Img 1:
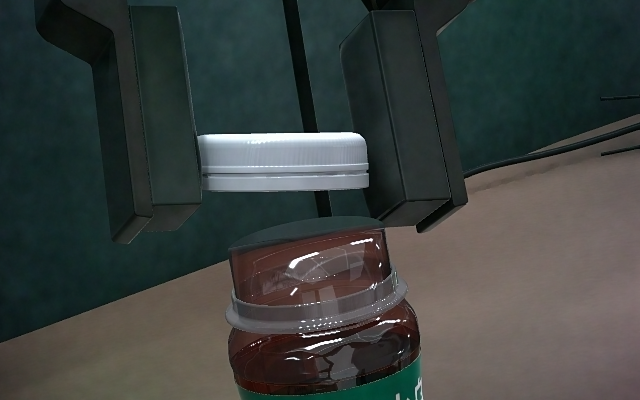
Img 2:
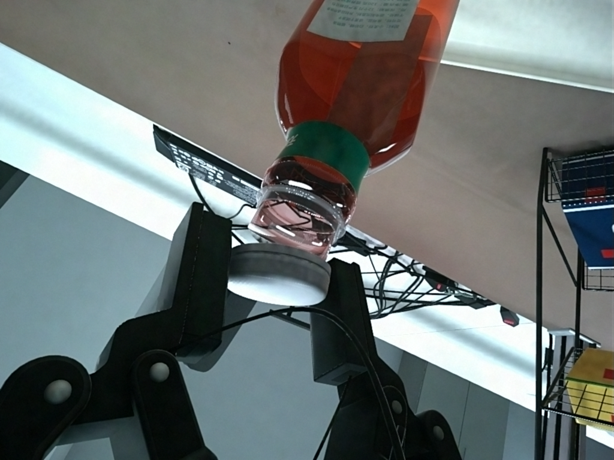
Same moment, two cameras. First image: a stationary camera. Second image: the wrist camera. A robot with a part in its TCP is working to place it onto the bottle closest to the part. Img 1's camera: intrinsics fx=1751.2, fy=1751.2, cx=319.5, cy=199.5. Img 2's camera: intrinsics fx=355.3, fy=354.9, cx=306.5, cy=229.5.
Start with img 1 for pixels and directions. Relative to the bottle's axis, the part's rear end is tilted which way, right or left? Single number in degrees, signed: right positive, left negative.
8

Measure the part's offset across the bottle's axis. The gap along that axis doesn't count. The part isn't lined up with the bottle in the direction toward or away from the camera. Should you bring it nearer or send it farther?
Nearer

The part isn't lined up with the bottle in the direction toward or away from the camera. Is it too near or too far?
Too far

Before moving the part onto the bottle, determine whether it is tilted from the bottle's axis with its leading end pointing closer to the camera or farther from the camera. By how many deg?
closer, 11°
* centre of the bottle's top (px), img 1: (305, 238)
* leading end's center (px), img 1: (278, 188)
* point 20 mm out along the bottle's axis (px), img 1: (291, 150)
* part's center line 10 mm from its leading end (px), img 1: (278, 143)
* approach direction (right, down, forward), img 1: [0.15, 0.96, 0.23]
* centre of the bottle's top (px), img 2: (286, 244)
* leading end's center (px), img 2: (279, 263)
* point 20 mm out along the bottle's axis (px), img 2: (267, 287)
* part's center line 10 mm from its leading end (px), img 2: (275, 288)
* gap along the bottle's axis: 11.0 mm
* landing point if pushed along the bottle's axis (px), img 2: (290, 239)
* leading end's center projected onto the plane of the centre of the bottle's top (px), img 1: (286, 235)

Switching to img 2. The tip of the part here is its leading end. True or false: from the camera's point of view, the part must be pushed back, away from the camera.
True

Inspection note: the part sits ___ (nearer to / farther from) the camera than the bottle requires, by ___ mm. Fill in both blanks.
Nearer to, 6.5 mm
